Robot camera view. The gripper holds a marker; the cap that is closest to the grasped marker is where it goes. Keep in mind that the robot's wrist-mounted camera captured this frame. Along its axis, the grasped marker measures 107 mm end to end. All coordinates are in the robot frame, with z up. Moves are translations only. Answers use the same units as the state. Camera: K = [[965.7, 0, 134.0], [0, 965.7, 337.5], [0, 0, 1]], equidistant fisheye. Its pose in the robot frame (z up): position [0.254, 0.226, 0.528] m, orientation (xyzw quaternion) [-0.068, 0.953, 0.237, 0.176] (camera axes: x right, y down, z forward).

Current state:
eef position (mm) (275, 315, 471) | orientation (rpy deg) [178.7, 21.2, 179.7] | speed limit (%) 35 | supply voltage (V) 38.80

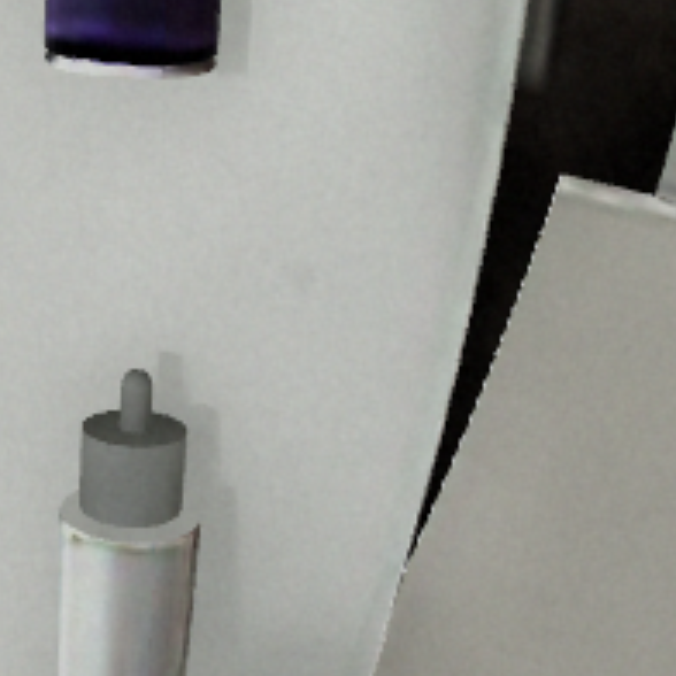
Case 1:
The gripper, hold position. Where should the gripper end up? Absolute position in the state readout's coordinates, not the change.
(275, 315, 471)

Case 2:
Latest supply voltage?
38.80 V
